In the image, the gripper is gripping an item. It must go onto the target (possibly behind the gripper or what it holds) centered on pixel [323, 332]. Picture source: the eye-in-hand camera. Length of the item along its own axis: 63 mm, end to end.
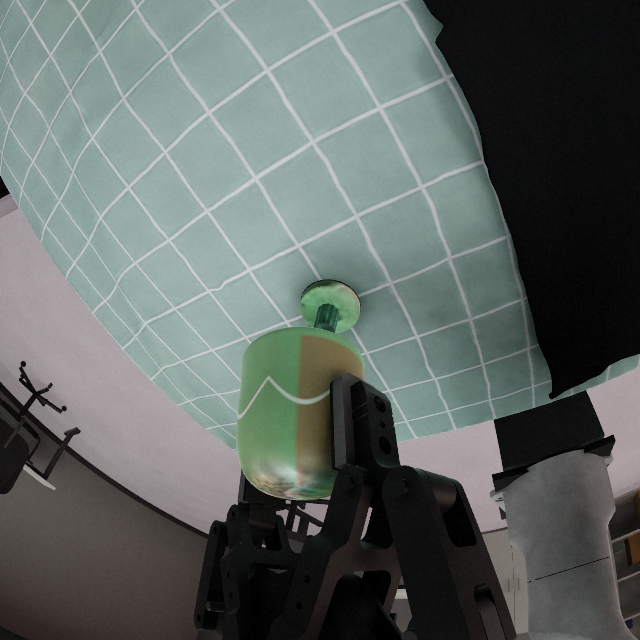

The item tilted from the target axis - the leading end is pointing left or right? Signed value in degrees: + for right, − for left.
-10
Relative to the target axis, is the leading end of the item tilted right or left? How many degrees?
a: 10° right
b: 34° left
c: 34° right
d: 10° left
d
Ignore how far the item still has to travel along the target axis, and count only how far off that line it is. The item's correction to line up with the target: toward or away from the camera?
Away
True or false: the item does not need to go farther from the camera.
False
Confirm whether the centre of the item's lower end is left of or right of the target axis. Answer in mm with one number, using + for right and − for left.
-5.7
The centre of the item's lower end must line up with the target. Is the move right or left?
right
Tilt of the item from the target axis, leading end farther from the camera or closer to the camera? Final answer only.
closer
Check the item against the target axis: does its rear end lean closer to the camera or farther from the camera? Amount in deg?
3° farther
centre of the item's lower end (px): (302, 369)
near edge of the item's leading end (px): (313, 326)
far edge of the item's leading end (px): (294, 401)
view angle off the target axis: 41°
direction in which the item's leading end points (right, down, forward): [-0.01, -0.68, 0.73]
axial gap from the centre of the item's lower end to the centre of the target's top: 34.8 mm
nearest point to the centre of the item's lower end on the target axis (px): (312, 376)
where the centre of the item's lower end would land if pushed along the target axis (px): (315, 325)
